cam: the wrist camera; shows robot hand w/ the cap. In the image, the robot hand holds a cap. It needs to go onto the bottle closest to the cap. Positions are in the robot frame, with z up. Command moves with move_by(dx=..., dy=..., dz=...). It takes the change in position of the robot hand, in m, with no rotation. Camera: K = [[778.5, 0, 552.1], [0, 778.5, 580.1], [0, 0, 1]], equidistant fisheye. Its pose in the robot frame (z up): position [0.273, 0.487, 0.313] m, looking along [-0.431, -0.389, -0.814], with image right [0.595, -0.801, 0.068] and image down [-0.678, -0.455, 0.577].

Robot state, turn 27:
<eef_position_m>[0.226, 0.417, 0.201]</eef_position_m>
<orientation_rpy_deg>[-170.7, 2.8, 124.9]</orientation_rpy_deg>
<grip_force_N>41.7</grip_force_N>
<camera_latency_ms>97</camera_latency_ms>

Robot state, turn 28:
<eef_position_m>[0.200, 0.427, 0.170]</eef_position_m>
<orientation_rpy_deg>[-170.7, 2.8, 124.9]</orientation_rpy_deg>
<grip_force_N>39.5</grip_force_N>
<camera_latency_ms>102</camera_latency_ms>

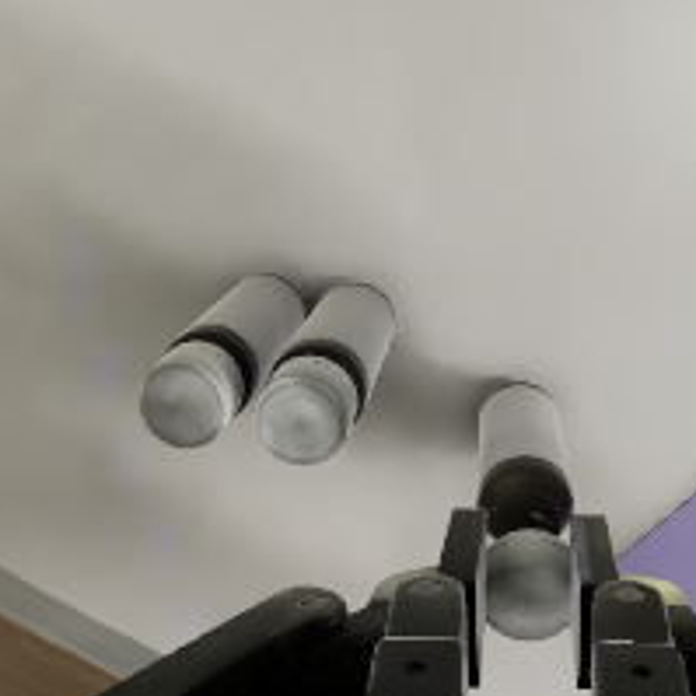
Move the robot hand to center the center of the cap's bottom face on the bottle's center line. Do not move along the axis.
move_by(dx=0.002, dy=0.001, dz=0.000)
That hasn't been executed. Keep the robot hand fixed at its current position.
move_by(dx=0.000, dy=0.000, dz=0.000)
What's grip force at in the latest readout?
39.5 N
